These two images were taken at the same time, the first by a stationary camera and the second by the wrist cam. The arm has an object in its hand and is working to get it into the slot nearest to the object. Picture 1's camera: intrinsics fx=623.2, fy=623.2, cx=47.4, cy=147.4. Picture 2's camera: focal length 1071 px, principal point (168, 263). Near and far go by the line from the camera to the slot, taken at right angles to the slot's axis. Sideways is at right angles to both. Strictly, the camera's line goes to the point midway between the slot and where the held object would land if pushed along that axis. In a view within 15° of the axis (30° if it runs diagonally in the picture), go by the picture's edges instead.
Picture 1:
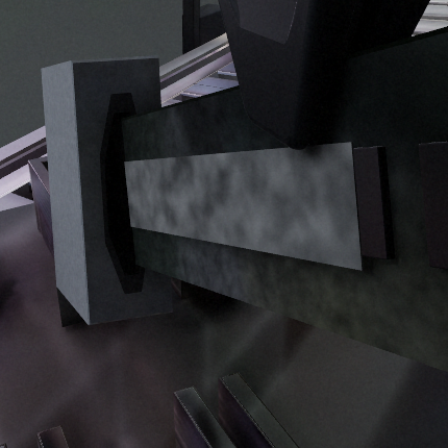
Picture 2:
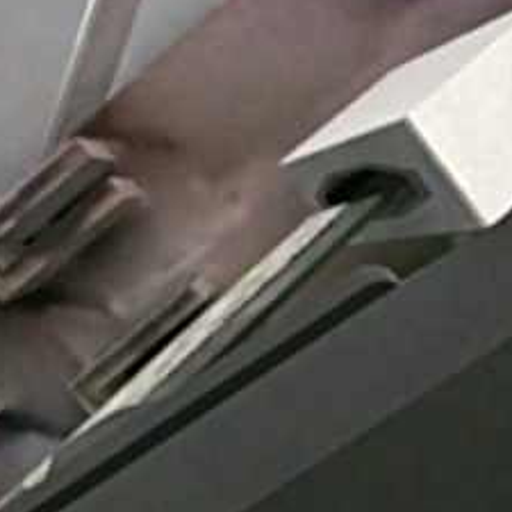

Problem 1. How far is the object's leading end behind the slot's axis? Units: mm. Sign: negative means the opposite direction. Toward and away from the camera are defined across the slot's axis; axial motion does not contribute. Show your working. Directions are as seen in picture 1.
Picture 1: leading end at (131, 191), slot at (126, 194)
Picture 2: leading end at (347, 208), slot at (365, 194)
Let g be the gap along the axis, d the offset away from picture 1's camera, and s the offset downward in picture 1
s ≈ -1.2 mm
In picture 1 it looks 0.8 mm out along the axis: 0.37 g + 0.93 d + 0.01 s = 0.8
In picture 2 it looks 3.9 mm out along the axis: 0.94 g + 0.21 d + 0.28 s = 3.9
Solving: g = 4.7 mm, d = -1.0 mm
=> -1.0

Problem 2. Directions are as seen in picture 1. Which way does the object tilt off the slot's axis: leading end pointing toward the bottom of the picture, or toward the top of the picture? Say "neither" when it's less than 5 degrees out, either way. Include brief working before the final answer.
Leading end at (131, 191)
50 mm back along its center line: (264, 196)
If it were straight, that would be at (259, 240)
The difference has a component of 42.8 px toward the top of the picture
At about 7.26 px/mm, that's 42.8 / 7.26 = 5.9 mm
Its tail end leans asin(5.9 / 50) = 7° that way, so its leading end points toward the bottom of the picture
=> Down

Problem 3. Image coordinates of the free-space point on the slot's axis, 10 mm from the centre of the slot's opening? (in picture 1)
(142, 201)

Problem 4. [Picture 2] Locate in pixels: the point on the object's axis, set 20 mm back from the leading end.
(265, 285)

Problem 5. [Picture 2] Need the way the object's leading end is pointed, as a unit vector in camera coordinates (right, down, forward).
[0.71, -0.64, 0.29]

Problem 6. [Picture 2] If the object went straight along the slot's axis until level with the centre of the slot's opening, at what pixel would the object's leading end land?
(367, 191)

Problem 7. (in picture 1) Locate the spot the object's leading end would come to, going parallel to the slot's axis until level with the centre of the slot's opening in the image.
(124, 188)

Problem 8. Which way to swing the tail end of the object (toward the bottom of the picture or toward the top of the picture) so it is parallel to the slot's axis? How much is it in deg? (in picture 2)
Up, 3 degrees
